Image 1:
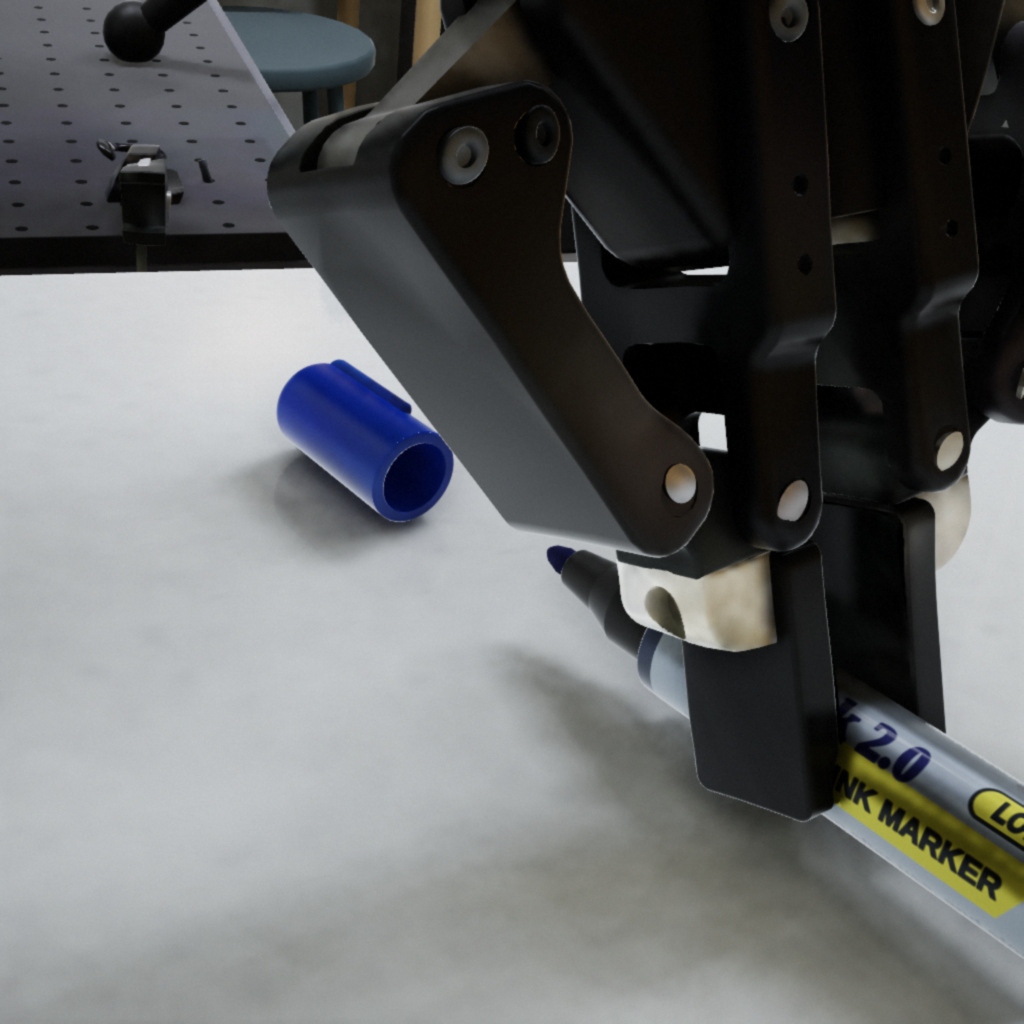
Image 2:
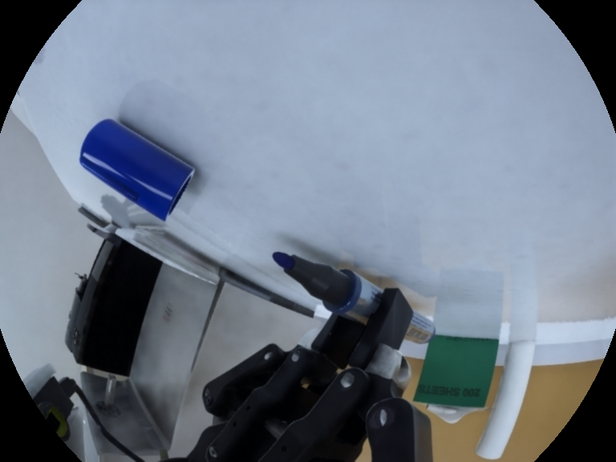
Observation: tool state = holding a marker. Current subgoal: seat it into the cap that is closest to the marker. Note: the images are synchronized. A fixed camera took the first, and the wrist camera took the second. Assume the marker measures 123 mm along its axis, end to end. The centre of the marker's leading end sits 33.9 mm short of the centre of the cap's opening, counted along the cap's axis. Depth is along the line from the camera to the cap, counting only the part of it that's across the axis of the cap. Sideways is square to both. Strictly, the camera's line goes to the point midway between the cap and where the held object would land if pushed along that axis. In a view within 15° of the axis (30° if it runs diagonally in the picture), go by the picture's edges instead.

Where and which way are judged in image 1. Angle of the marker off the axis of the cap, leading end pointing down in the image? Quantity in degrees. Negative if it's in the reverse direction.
1

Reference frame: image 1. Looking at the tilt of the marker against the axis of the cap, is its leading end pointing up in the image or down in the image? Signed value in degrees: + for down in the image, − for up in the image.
1

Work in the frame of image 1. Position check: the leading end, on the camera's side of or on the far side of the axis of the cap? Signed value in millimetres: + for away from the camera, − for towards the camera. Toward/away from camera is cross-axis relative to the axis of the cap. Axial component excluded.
0

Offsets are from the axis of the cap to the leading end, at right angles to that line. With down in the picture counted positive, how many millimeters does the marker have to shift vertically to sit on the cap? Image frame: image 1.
4 mm

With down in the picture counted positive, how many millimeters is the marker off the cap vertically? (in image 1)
-4 mm

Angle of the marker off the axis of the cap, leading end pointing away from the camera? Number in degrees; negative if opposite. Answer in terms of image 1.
2
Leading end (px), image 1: (549, 550)
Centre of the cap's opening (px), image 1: (414, 477)
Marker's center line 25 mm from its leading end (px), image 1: (653, 620)
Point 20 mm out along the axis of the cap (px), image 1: (483, 528)
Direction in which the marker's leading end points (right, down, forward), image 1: [-0.62, -0.41, 0.66]
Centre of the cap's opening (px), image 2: (179, 195)
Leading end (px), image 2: (272, 254)
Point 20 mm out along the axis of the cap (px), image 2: (235, 227)
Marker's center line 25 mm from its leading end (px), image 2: (327, 284)
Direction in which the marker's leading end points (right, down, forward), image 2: [-0.74, -0.50, -0.46]
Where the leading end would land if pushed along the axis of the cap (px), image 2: (176, 200)
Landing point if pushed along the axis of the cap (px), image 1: (427, 462)
